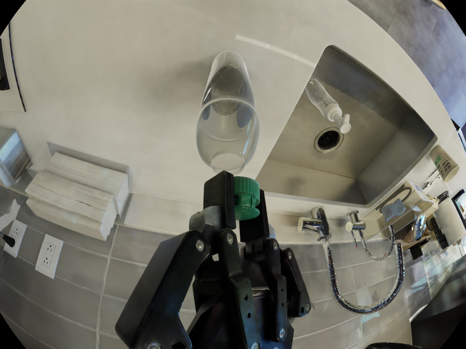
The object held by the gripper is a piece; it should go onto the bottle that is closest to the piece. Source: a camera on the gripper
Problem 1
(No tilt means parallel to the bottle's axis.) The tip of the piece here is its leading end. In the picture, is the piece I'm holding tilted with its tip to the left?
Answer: No

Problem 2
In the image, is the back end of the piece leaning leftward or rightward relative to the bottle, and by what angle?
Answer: Leftward, 3°

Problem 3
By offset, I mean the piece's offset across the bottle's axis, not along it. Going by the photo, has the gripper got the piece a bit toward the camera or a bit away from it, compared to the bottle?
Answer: A bit away from the camera, 11.0 mm.

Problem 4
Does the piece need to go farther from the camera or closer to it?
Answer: Closer to the camera, by 11.0 mm.

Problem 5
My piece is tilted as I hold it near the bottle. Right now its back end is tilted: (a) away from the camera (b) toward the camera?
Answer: a

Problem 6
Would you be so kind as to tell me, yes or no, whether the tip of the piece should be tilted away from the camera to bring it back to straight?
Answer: Yes
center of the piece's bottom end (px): (238, 186)
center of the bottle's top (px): (227, 161)
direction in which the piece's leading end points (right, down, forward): [0.02, -0.87, 0.50]
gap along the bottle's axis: 14.1 mm
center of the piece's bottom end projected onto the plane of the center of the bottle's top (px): (237, 171)
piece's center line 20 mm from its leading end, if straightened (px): (239, 211)
